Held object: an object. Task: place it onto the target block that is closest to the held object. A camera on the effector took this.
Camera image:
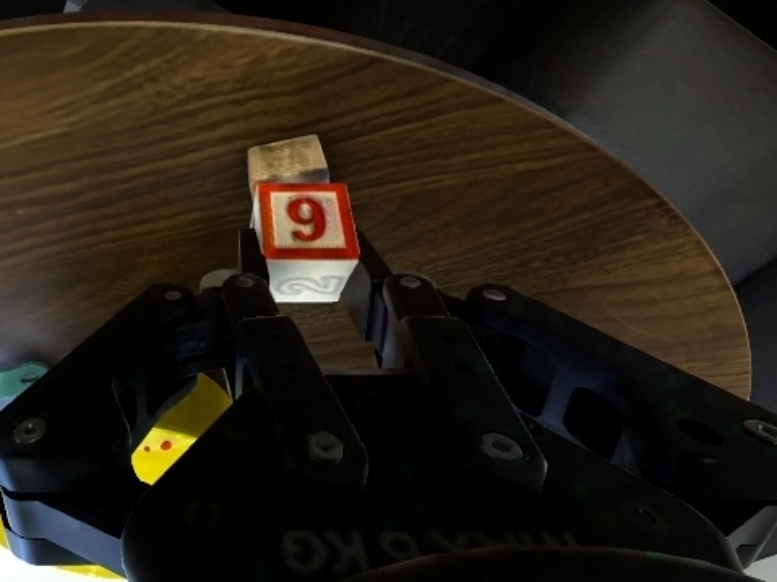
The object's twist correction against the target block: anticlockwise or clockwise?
The twist correction is anticlockwise.
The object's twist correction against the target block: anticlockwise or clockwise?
The twist correction is anticlockwise.
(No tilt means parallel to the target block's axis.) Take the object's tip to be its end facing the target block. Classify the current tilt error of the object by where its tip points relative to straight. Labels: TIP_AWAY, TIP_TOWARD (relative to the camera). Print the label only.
TIP_TOWARD
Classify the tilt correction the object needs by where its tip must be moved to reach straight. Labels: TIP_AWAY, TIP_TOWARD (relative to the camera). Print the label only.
TIP_AWAY
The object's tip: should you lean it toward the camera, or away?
away
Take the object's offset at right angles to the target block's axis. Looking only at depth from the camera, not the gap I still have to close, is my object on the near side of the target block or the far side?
It's on the near side.
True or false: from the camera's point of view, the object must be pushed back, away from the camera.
True
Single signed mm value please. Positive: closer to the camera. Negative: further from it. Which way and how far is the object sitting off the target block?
4
